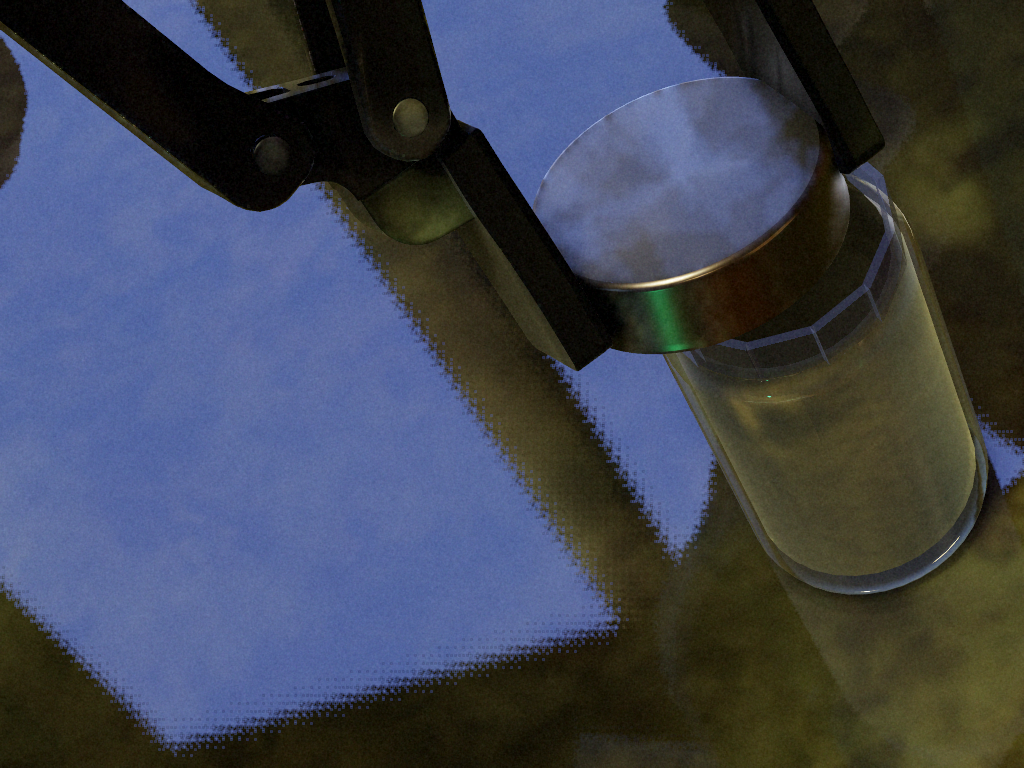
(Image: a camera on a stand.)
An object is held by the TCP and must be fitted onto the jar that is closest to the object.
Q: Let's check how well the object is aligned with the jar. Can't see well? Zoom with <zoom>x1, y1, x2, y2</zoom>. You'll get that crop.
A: <zoom>390, 0, 1010, 620</zoom>
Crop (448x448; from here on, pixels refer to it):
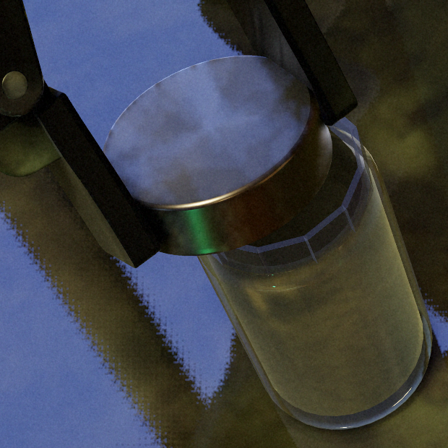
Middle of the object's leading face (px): (224, 174)
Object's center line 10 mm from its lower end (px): (209, 138)
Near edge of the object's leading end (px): (255, 243)
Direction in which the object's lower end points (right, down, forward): [0.34, 0.68, 0.65]
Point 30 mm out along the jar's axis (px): (231, 83)
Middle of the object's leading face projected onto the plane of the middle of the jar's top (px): (233, 194)
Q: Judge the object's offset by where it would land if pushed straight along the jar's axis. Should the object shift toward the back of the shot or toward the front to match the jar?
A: Toward the back
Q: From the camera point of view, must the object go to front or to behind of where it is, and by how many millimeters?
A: To behind, 1.6 mm
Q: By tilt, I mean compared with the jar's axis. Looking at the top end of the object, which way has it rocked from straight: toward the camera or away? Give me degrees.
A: Away from the camera, 13°
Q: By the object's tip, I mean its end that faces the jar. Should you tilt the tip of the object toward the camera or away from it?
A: away
